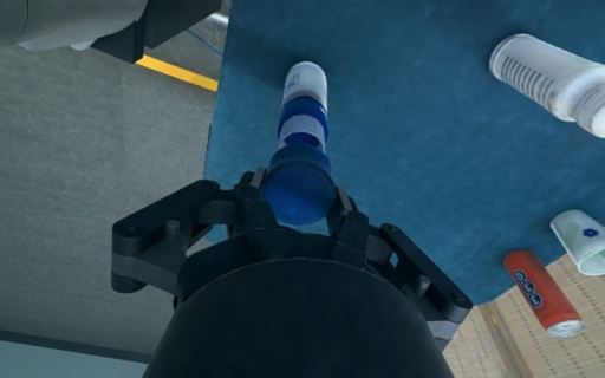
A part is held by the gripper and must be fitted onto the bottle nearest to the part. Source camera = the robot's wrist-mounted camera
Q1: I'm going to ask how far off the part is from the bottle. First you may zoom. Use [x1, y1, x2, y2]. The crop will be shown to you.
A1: [230, 80, 380, 230]
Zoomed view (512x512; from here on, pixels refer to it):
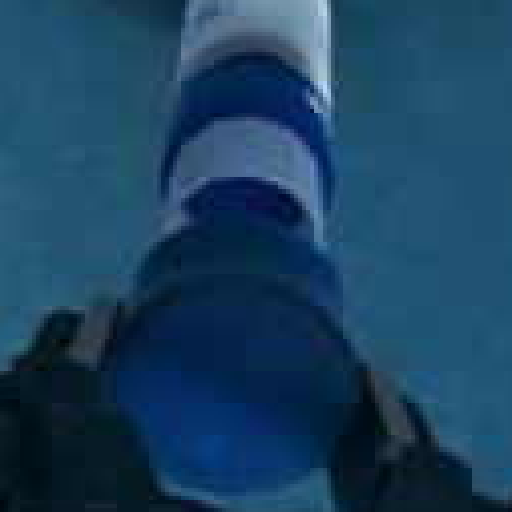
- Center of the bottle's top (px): [242, 243]
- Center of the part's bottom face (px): [237, 314]
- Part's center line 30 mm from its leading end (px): [231, 393]
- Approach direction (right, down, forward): [0.03, -0.63, 0.77]
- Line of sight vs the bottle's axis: 32 degrees
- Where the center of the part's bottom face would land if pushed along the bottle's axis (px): [242, 232]
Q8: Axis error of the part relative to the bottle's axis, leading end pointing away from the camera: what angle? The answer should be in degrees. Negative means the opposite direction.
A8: 6
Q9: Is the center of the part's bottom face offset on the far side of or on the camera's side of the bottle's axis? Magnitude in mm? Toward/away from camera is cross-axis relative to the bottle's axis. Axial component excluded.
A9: Camera's side, 3.1 mm
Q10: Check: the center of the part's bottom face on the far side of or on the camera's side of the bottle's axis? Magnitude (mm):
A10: Camera's side, 3.1 mm
